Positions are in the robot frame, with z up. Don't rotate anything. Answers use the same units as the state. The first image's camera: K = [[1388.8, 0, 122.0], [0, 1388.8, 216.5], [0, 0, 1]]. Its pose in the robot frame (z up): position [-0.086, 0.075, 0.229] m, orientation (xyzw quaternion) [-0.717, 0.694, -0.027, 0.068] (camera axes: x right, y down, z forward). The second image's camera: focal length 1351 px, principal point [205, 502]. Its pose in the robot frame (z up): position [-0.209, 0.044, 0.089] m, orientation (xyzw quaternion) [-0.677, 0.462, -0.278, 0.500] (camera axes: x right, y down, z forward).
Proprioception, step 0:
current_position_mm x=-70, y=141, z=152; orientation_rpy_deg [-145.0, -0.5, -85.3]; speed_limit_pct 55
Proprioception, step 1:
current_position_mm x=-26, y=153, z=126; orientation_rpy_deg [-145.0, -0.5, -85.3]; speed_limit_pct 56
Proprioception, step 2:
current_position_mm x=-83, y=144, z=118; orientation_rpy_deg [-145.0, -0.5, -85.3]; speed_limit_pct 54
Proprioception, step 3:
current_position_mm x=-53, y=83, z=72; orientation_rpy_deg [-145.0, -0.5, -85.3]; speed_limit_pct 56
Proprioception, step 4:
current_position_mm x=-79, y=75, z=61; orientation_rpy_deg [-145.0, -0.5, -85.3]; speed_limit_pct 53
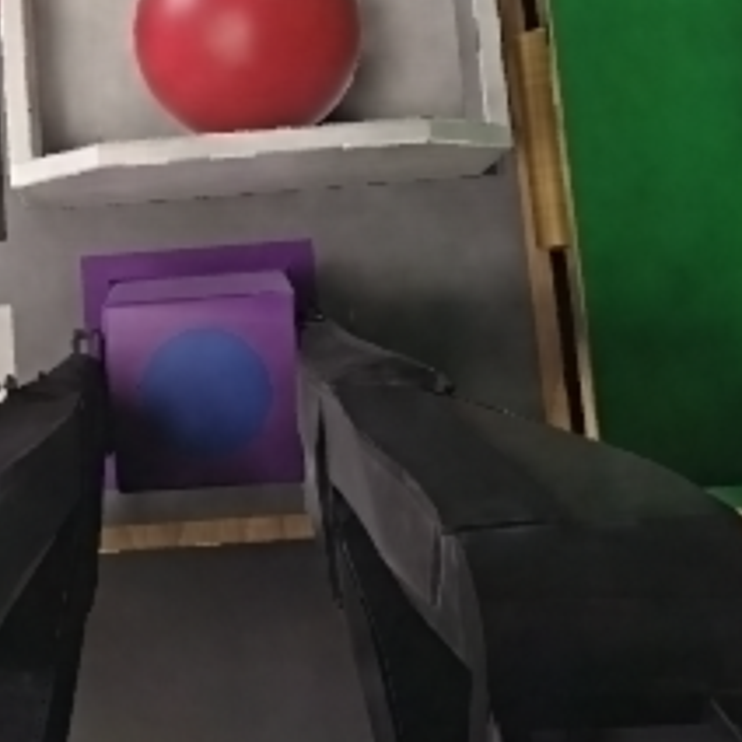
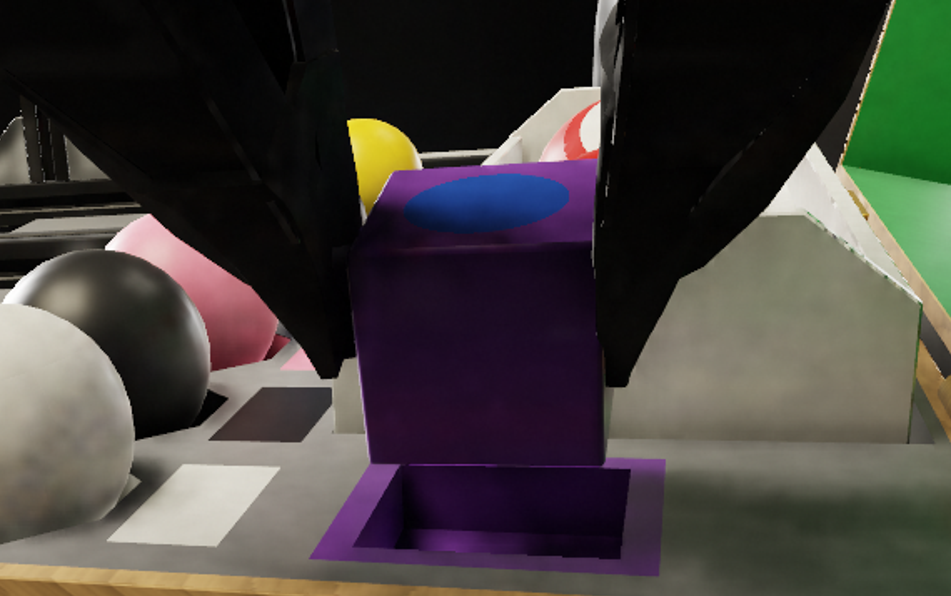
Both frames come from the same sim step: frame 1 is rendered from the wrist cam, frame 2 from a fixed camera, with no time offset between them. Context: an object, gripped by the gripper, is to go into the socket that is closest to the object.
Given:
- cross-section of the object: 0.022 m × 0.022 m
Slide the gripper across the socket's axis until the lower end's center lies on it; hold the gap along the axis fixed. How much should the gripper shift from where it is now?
x=0, y=0, z=0
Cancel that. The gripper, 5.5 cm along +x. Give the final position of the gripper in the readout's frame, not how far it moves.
x=-24, y=75, z=61
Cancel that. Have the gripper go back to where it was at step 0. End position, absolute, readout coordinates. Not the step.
x=-70, y=141, z=152
